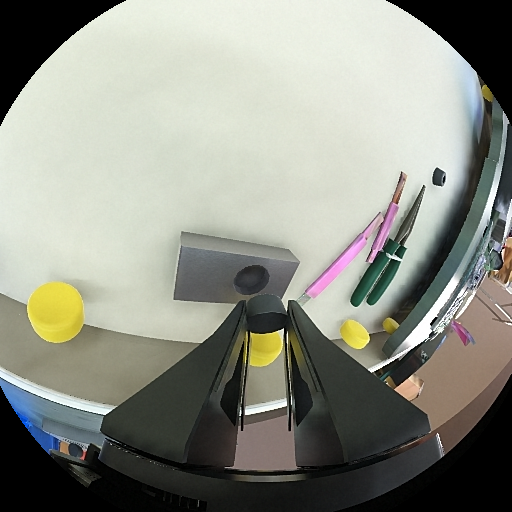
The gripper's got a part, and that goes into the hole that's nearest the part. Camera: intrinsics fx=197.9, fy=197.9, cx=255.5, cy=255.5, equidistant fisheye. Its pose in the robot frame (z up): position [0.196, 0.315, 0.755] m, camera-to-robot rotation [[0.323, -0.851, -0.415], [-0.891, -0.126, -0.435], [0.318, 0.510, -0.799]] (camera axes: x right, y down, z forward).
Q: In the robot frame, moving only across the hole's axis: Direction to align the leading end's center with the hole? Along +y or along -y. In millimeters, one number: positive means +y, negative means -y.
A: 0

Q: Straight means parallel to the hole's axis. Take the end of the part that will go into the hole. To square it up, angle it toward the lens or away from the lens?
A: Away from the lens

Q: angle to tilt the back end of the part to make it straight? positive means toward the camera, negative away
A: +6°

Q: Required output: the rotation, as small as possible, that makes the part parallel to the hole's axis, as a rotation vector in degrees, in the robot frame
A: [9, 15, 0]

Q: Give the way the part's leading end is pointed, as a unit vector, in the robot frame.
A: [0.26, -0.15, -0.96]

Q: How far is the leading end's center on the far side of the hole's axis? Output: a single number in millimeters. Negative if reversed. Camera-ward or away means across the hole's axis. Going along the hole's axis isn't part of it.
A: 0

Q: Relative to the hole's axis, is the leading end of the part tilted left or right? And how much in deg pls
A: right, 16°

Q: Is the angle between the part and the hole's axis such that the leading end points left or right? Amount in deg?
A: right, 16°
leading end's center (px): [263, 303]
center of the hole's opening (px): [251, 280]
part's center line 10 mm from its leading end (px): [265, 320]
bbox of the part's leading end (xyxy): [245, 292, 282, 312]
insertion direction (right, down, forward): [-0.32, -0.51, 0.80]
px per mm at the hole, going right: 1.7
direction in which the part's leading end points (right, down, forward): [-0.09, -0.69, 0.72]
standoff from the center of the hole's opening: 19 mm
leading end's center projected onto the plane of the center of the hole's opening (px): [251, 280]
